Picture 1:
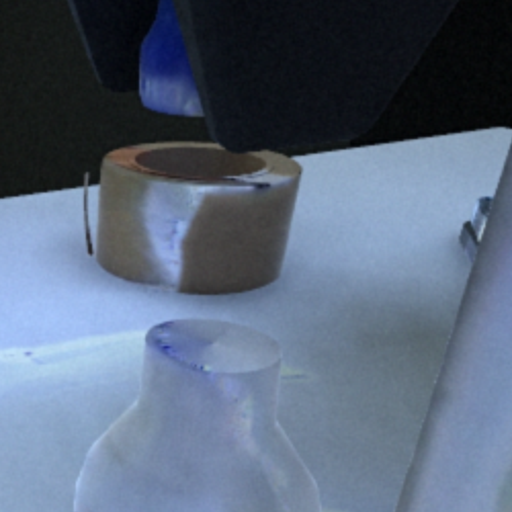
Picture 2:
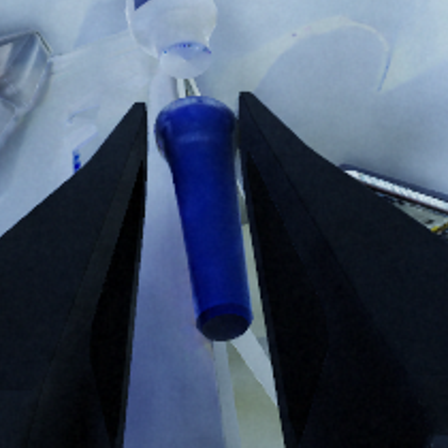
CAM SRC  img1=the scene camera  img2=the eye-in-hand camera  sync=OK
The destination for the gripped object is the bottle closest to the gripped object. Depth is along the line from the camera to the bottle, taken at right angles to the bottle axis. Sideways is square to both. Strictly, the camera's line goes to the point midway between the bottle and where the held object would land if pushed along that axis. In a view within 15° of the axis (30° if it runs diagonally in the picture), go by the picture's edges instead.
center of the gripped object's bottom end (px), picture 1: (238, 92)
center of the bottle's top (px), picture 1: (211, 342)
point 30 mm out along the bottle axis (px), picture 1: (252, 93)
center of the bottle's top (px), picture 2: (185, 60)
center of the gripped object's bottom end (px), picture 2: (195, 126)
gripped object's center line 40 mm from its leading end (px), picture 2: (219, 276)
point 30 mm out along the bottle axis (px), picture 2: (197, 130)
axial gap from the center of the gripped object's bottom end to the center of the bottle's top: 30.3 mm
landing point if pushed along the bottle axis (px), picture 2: (183, 55)
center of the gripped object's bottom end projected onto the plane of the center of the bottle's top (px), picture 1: (198, 345)
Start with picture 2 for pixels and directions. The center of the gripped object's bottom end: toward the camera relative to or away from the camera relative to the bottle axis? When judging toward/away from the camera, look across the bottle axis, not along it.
toward
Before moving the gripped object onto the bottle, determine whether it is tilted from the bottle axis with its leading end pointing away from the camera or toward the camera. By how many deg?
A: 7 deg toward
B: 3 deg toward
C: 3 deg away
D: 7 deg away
D
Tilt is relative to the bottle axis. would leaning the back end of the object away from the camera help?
yes
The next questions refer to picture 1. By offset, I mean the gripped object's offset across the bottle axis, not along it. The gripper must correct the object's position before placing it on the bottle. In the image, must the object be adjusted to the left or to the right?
To the right
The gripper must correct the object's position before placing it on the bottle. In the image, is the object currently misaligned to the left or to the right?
To the left
